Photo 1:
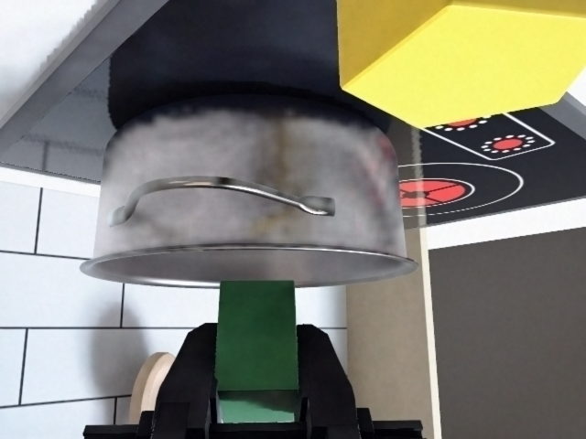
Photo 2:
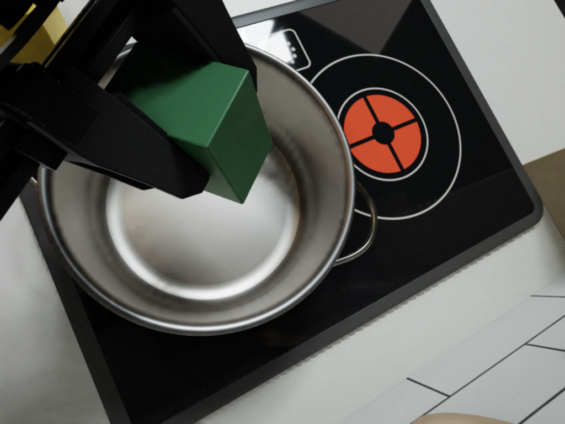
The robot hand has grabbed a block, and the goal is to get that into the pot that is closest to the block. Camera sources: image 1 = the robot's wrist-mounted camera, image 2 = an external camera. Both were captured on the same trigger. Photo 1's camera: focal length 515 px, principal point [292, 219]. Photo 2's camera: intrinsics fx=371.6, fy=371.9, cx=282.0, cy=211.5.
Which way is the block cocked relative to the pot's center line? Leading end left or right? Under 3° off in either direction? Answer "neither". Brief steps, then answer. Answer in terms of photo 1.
Leading end at [258, 304]
30 mm back along its center line: [257, 385]
If it were straight, that would be at [258, 388]
The difference has a component of 0.8 px left
At about 2.88 px/mm, that's 0.8 / 2.88 = 0.3 mm
Its tail end leans asin(0.3 / 30) = 1° that way, so its leading end points right
Answer: neither

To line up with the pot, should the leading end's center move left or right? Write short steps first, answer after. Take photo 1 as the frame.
Leading end at [258, 304], pot at [253, 275]
Gap along the axis ≈ 10.9 mm
Pushed straight in, it lands at [258, 275]
Its miss has a component of 4.9 px right
Scale that way ≈ 2.66 px/mm
Offset = 4.9 / 2.66 = 1.8 mm
Answer: Left

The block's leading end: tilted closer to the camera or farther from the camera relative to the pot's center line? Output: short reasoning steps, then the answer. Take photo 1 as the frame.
If it were straight, the block would be seen about 87° from end-on
It's seen about 64° from end-on
Its tail end leans 87 - 64 = 23° closer to the camera, so its leading end points farther from the camera
Answer: Farther

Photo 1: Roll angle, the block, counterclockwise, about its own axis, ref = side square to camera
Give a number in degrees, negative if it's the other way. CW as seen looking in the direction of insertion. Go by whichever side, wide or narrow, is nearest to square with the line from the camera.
1

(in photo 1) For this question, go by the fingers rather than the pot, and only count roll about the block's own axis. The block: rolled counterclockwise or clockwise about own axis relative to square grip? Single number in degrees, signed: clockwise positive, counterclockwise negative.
-1

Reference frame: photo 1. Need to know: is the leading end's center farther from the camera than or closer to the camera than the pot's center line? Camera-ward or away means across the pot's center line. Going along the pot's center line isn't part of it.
Closer
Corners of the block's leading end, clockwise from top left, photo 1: [219, 280], [294, 279], [290, 324], [227, 325]
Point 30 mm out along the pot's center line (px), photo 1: [253, 357]
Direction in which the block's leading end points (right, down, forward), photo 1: [-0.03, -0.82, 0.57]
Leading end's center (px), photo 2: [212, 158]
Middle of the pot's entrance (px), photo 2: [210, 172]
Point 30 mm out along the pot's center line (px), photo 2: [213, 142]
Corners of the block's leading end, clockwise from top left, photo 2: [185, 116], [273, 143], [243, 205], [152, 172]
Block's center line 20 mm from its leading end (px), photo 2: [192, 126]
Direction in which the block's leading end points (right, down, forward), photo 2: [0.15, 0.36, 0.92]
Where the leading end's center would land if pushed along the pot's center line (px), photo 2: [211, 167]
